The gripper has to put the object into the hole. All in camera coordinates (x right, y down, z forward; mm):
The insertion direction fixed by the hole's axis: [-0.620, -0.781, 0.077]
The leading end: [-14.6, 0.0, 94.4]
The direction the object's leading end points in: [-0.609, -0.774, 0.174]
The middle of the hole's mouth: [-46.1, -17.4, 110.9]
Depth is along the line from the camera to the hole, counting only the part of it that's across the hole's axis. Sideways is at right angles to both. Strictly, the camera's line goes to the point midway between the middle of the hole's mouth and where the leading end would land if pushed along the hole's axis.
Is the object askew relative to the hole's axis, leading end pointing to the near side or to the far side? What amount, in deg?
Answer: 5° to the far side
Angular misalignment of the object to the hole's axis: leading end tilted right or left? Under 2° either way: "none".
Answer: none
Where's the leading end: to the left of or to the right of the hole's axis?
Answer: right
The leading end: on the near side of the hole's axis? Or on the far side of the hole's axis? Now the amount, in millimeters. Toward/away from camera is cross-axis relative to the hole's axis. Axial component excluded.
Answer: 16.2 mm to the near side
